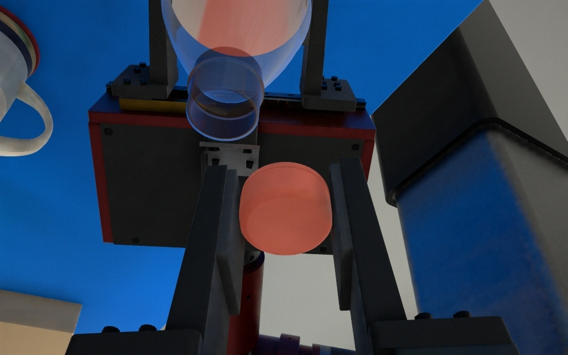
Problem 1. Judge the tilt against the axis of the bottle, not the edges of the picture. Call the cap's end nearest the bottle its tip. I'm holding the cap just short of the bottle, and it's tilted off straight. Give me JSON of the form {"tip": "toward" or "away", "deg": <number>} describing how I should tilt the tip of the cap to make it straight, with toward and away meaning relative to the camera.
{"tip": "toward", "deg": 10}
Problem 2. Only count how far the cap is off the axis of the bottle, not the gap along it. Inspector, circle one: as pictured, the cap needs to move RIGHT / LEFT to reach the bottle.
Left
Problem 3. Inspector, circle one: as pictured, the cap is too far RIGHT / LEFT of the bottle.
Right
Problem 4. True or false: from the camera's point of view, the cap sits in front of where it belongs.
False
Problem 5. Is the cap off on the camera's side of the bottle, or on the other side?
the other side
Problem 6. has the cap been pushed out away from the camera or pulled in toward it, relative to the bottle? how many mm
pushed out away from the camera, 12.3 mm
